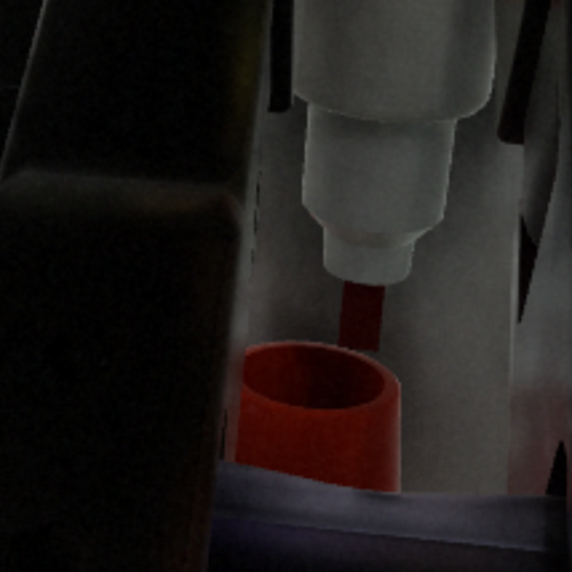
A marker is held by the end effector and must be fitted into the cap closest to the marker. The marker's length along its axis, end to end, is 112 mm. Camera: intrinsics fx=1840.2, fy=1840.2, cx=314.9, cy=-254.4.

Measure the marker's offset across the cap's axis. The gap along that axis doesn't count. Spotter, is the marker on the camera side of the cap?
Yes
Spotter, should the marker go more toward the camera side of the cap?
No
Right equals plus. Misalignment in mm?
3 mm
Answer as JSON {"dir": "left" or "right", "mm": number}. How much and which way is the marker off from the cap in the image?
{"dir": "right", "mm": 3}
